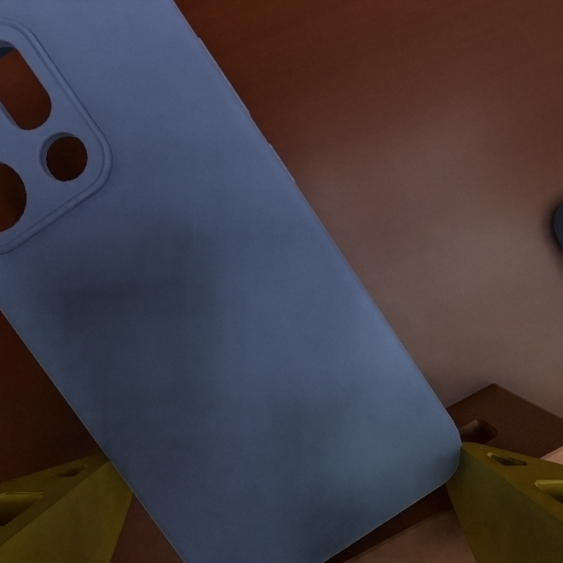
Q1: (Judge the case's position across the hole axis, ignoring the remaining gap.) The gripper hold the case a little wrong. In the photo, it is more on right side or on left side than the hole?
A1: Left side

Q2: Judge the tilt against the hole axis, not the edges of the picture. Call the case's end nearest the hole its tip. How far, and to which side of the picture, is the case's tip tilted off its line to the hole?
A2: 6° to the right

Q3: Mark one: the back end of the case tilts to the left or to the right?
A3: left

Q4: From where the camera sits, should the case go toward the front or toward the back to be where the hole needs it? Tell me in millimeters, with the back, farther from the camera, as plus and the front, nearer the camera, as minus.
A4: +24 mm

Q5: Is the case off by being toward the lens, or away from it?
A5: Toward the lens, 24 mm.

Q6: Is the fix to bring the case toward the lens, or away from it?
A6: Away from the lens, 24 mm.
